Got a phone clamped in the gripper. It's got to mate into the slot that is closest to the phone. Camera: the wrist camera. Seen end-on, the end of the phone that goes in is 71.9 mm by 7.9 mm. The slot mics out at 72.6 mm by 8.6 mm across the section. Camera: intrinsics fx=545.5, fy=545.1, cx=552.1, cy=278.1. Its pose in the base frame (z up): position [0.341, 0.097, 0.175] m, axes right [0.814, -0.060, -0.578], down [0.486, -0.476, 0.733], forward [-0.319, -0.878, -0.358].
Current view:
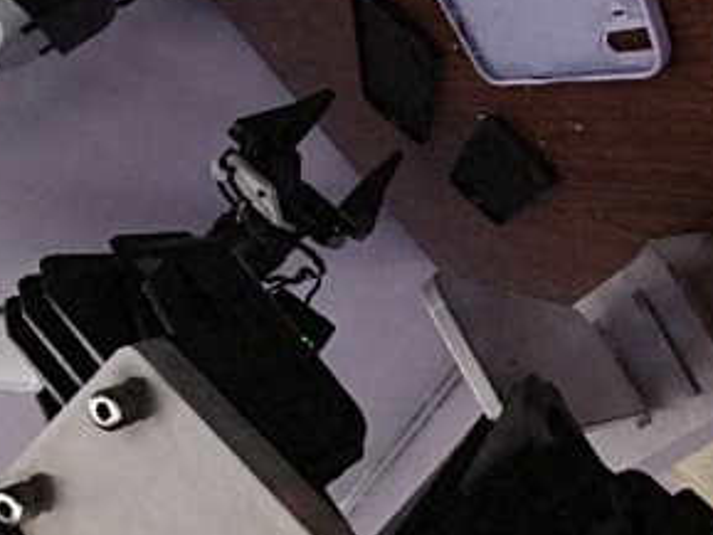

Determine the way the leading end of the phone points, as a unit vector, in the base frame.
[0.14, -0.88, -0.45]

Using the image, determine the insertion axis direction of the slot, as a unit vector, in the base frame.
[0.37, -0.86, -0.35]

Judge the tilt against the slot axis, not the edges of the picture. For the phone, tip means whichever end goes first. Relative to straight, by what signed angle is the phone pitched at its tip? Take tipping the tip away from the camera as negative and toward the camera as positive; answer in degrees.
-13°

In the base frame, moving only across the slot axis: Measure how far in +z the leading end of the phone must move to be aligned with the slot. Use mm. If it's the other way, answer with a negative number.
2.1

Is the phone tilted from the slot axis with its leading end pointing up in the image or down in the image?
Up

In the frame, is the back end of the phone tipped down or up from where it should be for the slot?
down

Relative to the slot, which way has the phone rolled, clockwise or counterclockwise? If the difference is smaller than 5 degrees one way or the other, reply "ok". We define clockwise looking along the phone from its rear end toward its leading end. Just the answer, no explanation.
ok

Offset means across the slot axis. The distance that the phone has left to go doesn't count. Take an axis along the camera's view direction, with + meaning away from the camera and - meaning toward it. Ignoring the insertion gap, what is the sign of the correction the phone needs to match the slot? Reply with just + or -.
-

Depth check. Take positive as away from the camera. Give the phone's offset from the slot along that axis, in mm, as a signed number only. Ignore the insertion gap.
+3.3

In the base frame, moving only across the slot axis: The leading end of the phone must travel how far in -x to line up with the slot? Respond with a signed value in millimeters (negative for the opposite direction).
-3.3

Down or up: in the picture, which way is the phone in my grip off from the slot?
up

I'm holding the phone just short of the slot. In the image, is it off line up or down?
up

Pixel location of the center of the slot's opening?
(618, 370)

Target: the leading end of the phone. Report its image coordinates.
(609, 362)

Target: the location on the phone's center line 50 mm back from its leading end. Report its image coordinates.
(576, 360)

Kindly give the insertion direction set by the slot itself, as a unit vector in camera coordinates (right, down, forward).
[0.55, 0.34, 0.76]

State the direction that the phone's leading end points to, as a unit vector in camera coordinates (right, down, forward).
[0.42, 0.16, 0.89]

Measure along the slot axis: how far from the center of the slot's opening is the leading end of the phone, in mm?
Can't tell exactly from this far: about 0 to 15 mm. A closer look would help.

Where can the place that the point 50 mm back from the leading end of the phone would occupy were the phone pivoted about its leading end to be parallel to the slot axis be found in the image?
(562, 340)

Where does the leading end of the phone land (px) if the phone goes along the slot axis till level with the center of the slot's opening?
(615, 364)
